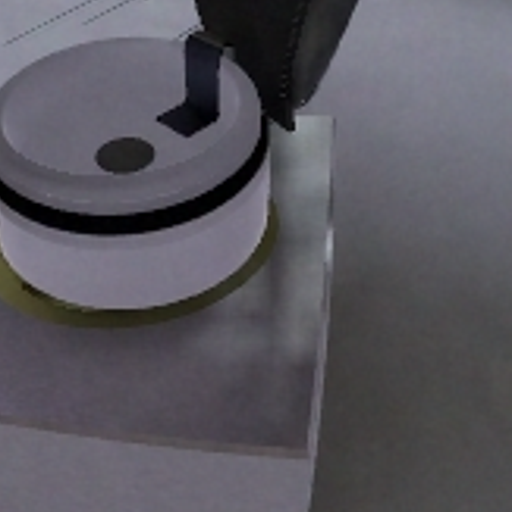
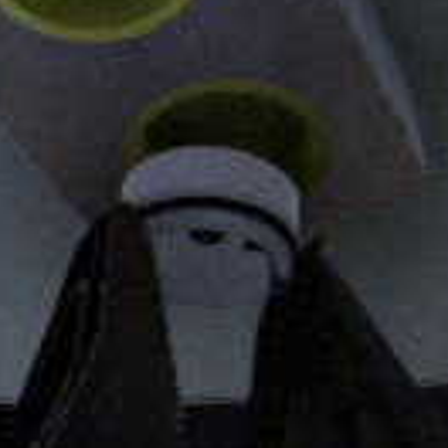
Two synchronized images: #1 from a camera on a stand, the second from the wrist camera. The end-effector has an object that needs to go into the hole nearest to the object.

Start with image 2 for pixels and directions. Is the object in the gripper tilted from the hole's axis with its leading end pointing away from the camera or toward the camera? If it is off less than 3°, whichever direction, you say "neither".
toward
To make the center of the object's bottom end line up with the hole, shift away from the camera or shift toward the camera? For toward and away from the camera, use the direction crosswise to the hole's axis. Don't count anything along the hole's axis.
toward
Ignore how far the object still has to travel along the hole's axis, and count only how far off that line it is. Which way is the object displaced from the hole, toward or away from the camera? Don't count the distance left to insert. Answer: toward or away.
away
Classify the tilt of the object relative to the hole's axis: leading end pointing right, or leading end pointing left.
right
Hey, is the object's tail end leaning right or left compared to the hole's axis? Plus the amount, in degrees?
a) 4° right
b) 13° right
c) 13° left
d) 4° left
d
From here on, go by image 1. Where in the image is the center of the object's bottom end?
[131, 210]
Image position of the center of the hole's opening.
[126, 225]
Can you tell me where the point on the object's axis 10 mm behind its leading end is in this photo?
[122, 129]
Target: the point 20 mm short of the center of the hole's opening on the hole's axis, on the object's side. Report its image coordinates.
[100, 56]
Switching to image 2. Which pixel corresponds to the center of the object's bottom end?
[209, 197]
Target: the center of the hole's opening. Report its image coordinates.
[227, 156]
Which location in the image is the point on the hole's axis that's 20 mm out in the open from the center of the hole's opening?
[231, 256]
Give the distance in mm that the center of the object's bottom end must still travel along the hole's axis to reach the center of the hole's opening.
5 mm
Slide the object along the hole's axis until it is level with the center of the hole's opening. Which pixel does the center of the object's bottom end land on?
[209, 173]
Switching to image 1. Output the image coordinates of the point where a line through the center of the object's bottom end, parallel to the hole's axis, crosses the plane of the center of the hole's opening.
[137, 250]
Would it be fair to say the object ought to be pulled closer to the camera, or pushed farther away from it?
pushed
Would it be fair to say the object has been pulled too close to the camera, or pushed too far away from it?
pulled
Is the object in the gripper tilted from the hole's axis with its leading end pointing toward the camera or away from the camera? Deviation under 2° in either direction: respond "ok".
away
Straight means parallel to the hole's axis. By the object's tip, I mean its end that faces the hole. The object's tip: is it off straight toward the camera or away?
Away, by 8°.
